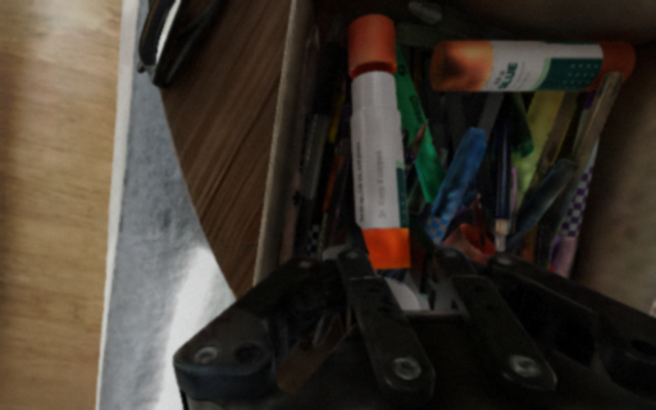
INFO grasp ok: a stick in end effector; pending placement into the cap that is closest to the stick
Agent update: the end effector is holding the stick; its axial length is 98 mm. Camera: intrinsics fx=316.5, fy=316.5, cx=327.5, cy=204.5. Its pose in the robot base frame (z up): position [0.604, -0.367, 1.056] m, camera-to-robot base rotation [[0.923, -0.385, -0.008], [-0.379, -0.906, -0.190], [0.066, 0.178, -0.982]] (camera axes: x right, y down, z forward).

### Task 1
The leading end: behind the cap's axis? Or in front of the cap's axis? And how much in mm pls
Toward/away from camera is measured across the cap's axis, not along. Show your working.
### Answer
Leading end at (372, 83), cap at (372, 72)
Gap along the axis ≈ 7.5 mm
Pushed straight in, it lands at (372, 69)
Its miss has a component of 2.5 px toward the viewer
Scale that way ≈ 0.83 px/mm
Offset = 2.5 / 0.83 = 3.0 mm
Answer: in front, 3.0 mm
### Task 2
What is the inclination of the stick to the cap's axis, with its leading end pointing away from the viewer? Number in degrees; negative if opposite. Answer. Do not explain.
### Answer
+6
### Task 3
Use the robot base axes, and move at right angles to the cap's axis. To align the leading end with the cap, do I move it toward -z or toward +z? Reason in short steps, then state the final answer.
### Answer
Move to the right ≈ 0.0 mm, along [0.93, -0.30, 0.21]
Move away from the viewer ≈ 3.1 mm, along [0.13, -0.28, -0.95]
z: 0.0 × 0.21 + 3.1 × -0.95 = -2.9 mm
Answer: -z
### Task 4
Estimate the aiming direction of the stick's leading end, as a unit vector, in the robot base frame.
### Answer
[0.34, 0.88, -0.32]
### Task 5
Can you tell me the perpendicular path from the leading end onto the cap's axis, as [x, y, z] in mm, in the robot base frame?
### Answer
[0.4, -0.9, -2.9]
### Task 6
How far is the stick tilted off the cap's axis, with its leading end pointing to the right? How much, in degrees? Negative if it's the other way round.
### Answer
-1
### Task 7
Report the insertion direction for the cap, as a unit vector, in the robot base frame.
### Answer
[0.35, 0.91, -0.22]
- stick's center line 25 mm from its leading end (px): (375, 127)
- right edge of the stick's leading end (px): (394, 80)
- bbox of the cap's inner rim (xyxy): [350, 61, 394, 81]
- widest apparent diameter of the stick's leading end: 44 px
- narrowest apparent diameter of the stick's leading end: 22 px
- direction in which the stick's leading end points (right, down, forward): [-0.04, -0.99, 0.14]
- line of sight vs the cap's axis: 65°
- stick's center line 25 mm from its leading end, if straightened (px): (375, 128)
